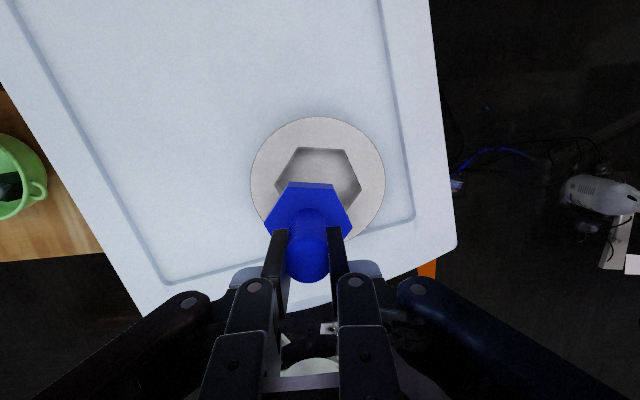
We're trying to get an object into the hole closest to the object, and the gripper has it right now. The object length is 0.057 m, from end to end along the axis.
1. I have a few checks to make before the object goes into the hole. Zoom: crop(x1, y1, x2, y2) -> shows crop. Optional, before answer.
crop(220, 100, 440, 320)
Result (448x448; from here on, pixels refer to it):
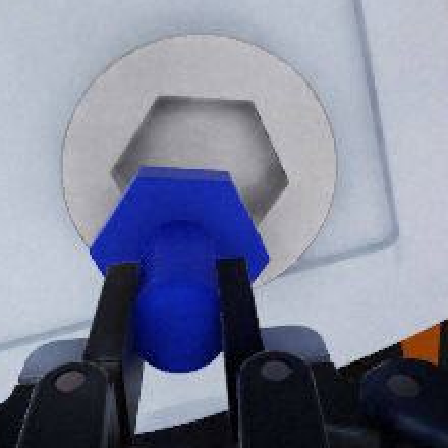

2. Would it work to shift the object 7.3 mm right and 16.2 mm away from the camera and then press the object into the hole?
No. That move goes the wrong way. Move the object 7.3 mm right and 16.2 mm toward the camera. Then slide it straight in.

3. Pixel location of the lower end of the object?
(180, 238)

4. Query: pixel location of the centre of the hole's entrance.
(200, 177)

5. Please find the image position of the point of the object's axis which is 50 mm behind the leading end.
(180, 320)

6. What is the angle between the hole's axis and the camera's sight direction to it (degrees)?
15.3°

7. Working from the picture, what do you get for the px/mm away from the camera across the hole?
3.0

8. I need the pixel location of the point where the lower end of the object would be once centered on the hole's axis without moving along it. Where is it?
(201, 187)

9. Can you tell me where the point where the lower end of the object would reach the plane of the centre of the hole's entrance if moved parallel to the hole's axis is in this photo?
(180, 226)
